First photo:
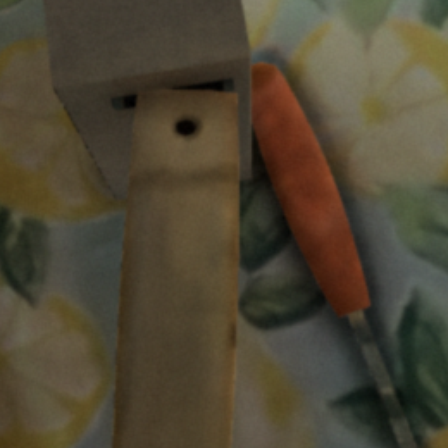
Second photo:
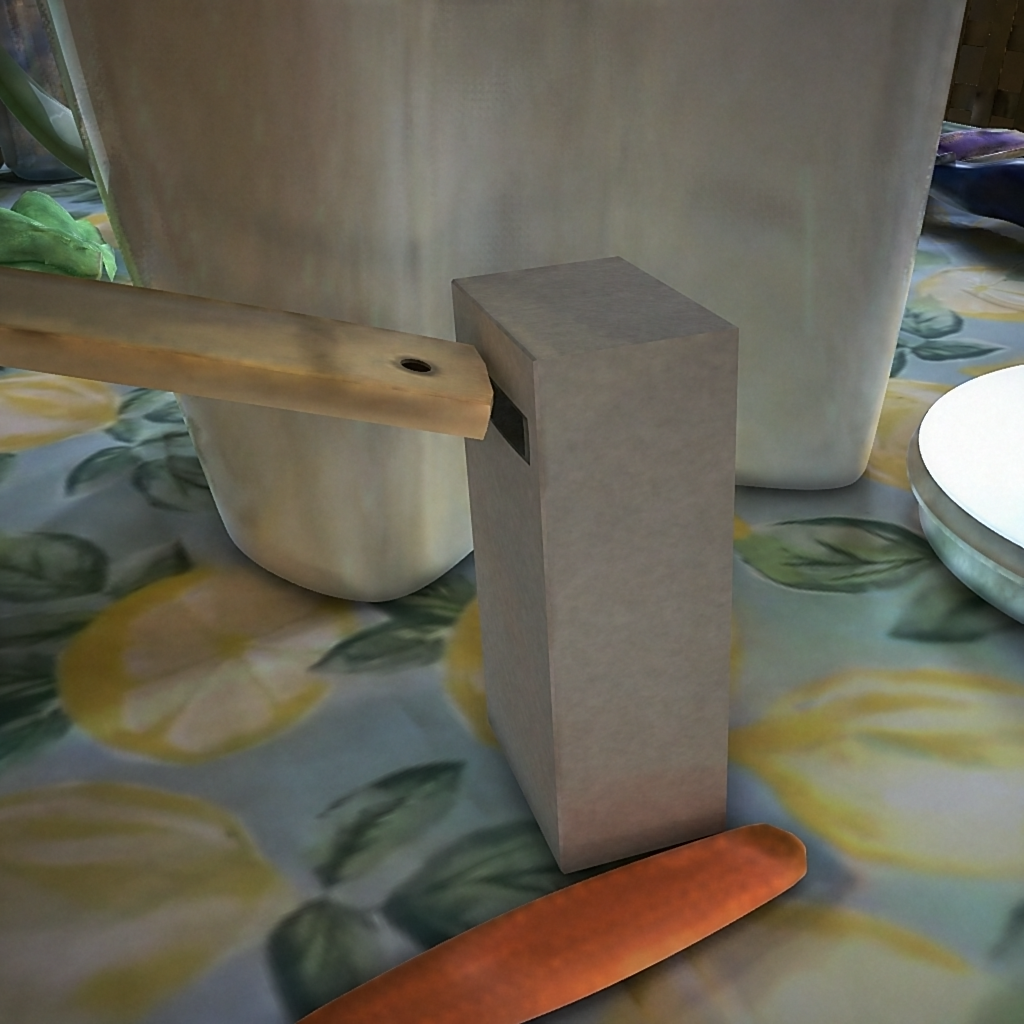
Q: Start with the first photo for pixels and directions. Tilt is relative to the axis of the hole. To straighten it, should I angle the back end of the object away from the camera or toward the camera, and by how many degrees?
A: Away from the camera, 16 degrees

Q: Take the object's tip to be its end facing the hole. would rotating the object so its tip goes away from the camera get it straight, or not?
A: no

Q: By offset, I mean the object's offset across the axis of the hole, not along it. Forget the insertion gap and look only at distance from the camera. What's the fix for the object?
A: Move it away from the camera.

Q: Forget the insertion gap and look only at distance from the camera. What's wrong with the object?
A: Too close to the camera.

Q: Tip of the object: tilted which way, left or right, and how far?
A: 8° to the right

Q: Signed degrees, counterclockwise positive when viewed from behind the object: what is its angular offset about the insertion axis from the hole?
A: -5

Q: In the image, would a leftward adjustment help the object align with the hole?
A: Yes

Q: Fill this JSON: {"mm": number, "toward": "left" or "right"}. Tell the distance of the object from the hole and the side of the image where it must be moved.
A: {"mm": 3, "toward": "left"}
